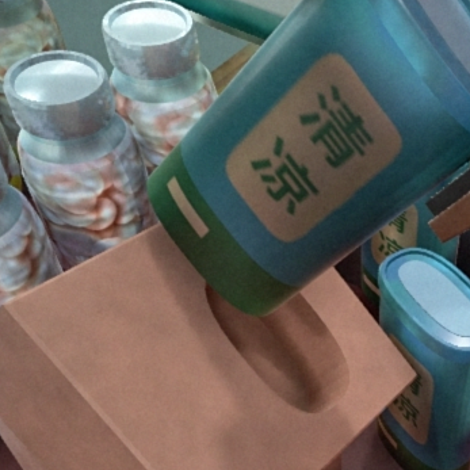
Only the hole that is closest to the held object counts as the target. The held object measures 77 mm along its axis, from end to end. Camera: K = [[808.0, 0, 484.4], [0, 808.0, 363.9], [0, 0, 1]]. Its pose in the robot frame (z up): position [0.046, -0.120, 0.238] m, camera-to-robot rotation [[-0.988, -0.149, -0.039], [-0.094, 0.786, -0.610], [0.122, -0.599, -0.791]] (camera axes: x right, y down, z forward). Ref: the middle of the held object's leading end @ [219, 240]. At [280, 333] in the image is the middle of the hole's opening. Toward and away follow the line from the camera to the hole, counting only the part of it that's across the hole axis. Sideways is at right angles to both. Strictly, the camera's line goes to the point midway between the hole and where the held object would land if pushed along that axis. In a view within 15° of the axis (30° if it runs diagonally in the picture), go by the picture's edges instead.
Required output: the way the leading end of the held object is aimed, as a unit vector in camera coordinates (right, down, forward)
[-0.70, 0.38, 0.61]
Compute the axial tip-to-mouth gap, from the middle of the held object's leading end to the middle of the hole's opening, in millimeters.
7.5 mm
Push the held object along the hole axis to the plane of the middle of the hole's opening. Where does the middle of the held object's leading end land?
[205, 255]
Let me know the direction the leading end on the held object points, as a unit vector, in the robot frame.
[0.61, -0.01, -0.79]
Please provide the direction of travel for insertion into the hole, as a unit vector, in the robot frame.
[0.56, -0.09, -0.82]
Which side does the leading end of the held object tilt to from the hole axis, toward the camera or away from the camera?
toward
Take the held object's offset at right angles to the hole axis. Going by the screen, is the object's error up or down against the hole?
The error is up on the screen.
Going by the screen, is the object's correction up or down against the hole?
The correction is down on the screen.
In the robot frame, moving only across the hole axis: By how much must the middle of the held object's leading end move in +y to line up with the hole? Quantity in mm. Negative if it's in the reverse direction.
8.8
